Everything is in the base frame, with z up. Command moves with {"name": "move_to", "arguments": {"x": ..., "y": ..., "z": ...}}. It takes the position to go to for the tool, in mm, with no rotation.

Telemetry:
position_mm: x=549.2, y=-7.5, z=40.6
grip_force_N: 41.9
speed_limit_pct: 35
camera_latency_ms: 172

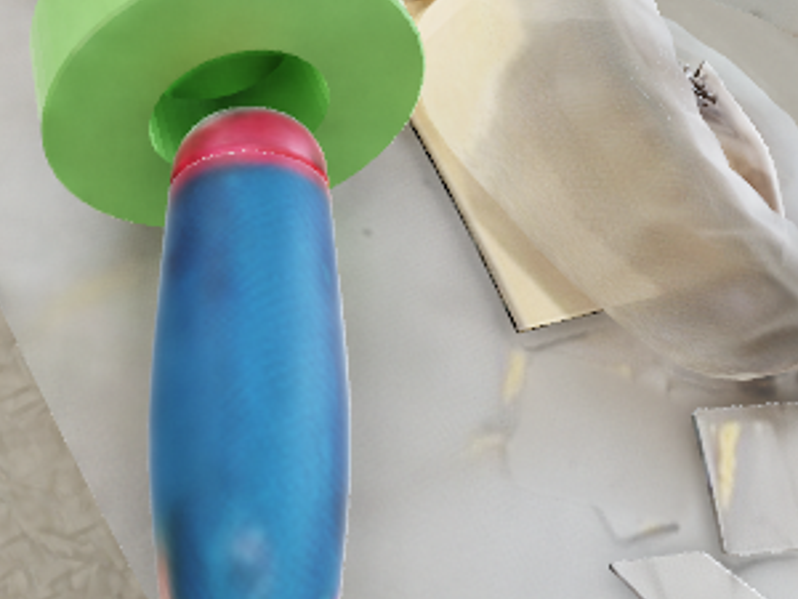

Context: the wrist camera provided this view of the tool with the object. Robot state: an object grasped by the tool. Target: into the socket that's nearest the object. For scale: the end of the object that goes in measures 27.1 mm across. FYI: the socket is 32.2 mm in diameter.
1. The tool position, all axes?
x=549.2, y=-7.5, z=40.6
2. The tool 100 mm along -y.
{"name": "move_to", "arguments": {"x": 549.2, "y": -107.5, "z": 40.6}}
